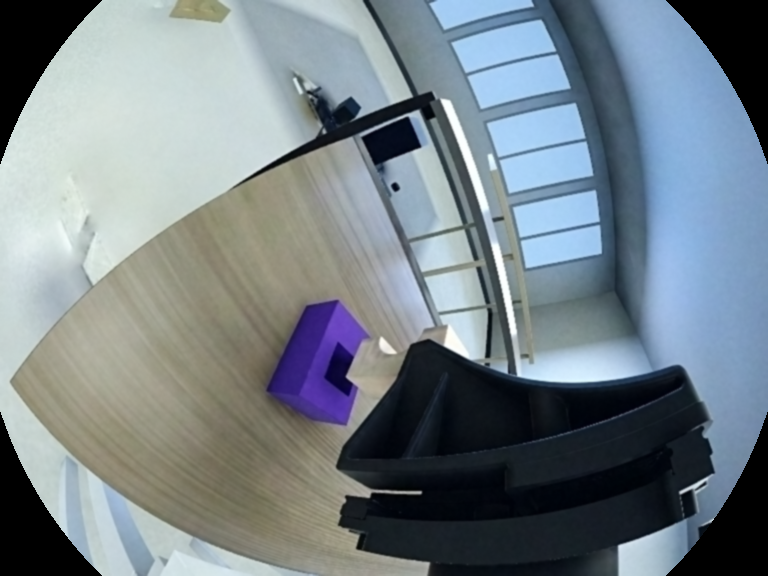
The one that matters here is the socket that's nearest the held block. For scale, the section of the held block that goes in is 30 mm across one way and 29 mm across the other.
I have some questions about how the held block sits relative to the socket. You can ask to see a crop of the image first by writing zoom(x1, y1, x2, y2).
zoom(240, 280, 420, 460)
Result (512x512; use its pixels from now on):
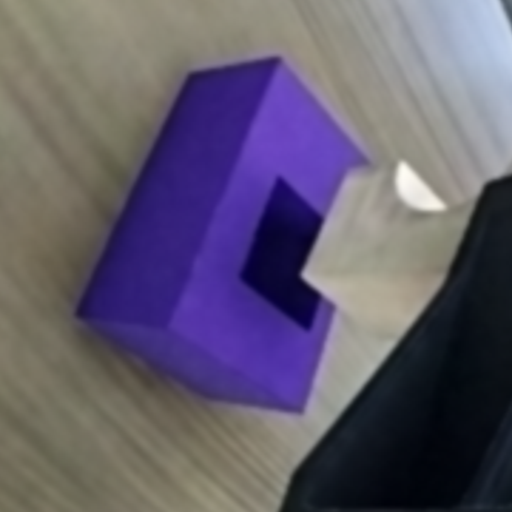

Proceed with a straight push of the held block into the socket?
Not yet. Swing the held block's rear end 8 degrees away from the viewer, pivoting on its leading end. Twist it 4 degrees anticlockwise, as seen from its rear end. Move the held block 9.2 mm away from the viewer. Then guide it straight in.

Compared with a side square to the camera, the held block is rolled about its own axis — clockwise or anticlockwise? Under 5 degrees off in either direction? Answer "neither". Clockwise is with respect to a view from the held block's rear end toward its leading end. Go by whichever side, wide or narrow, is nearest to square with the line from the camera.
clockwise
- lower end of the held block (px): [362, 256]
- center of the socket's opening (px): [293, 255]
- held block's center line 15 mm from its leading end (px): [414, 254]
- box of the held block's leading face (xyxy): [297, 167, 417, 341]
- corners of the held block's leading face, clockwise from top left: [346, 167], [417, 238], [378, 341], [297, 276]
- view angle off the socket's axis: 51 degrees
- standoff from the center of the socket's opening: 27.3 mm
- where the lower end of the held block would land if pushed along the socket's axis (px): [270, 256]
